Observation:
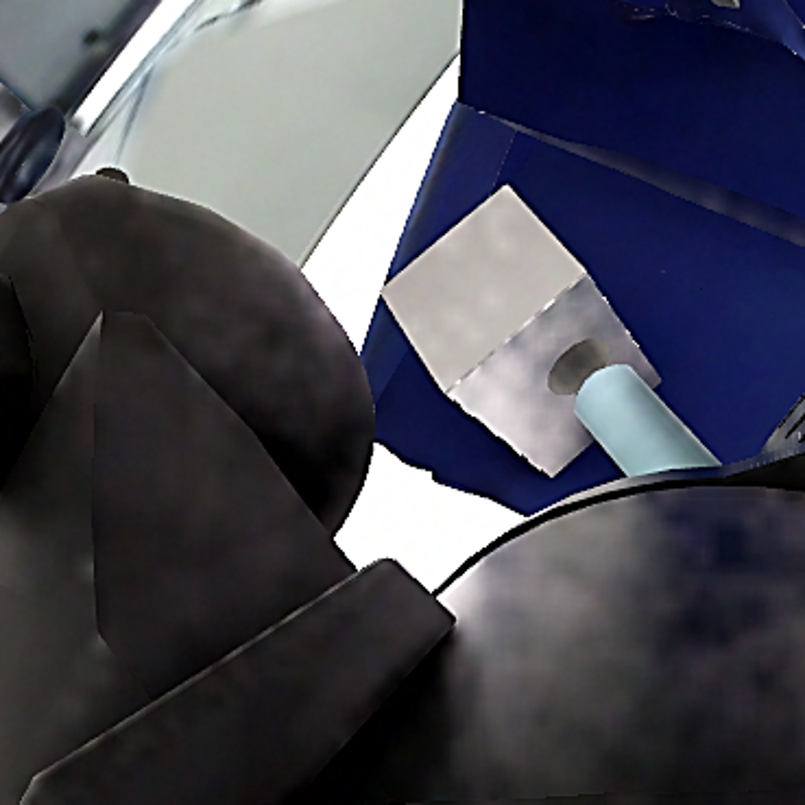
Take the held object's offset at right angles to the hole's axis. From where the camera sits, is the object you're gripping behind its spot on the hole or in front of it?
In front
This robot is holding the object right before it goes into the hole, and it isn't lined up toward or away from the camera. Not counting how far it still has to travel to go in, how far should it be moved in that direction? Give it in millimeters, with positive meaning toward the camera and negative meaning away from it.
-2.2 mm
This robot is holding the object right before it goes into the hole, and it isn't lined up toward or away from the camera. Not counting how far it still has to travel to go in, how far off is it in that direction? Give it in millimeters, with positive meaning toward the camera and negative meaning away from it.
+2.2 mm
